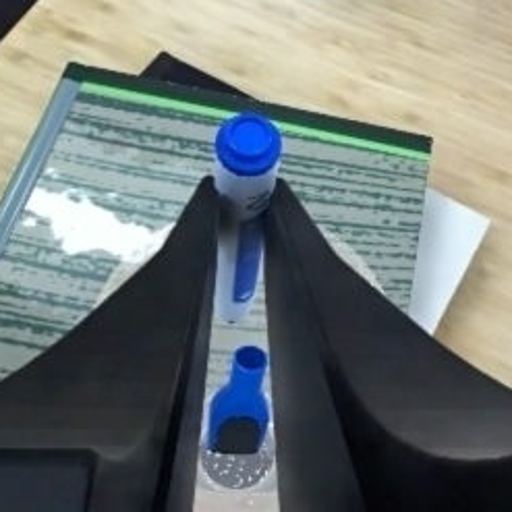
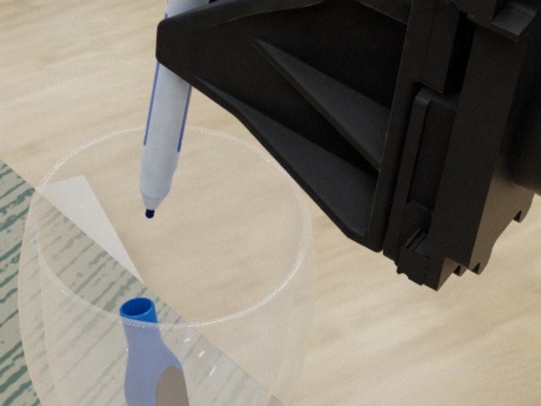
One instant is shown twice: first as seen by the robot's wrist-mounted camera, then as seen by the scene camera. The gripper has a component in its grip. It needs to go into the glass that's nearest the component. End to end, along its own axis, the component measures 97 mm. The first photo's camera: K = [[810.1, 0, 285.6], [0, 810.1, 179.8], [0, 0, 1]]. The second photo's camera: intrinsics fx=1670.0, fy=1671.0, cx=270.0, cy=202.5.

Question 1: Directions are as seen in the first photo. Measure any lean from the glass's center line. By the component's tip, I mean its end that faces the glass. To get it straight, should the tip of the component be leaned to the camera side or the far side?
Lean it 6.1° to the camera side.
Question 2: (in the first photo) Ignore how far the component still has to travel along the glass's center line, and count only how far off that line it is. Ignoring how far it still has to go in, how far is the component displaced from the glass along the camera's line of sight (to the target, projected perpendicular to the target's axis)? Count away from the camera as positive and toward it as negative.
+5 mm
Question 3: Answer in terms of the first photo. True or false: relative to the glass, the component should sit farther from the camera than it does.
False
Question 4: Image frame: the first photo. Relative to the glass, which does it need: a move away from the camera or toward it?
toward
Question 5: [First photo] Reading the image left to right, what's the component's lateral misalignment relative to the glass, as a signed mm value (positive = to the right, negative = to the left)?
-3 mm
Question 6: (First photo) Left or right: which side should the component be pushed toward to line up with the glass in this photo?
right
